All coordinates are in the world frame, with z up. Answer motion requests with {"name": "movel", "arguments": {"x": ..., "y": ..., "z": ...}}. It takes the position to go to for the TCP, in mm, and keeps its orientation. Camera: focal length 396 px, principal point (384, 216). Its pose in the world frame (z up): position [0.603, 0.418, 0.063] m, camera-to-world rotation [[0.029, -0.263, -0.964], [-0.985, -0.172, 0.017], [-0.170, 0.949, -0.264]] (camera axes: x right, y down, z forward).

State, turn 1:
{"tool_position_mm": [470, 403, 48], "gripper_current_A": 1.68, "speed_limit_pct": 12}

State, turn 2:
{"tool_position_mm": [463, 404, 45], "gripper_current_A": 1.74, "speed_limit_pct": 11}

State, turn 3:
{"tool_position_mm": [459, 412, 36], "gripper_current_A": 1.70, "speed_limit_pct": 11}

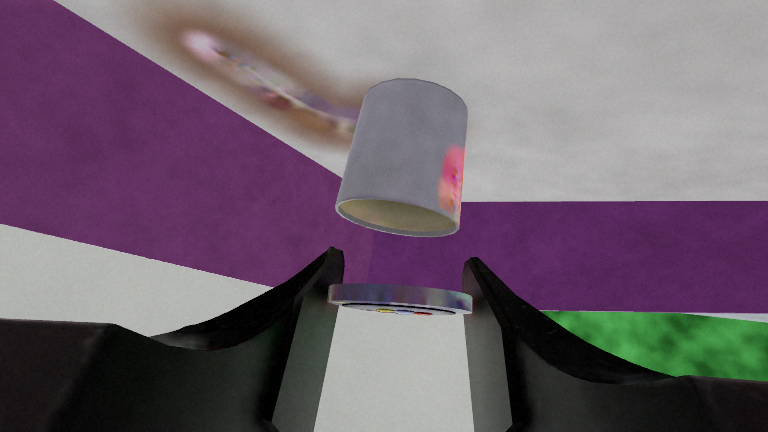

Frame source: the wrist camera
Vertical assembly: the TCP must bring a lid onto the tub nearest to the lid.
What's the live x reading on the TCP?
459

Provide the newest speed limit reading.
11%

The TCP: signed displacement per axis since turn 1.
[-11, 9, -12]
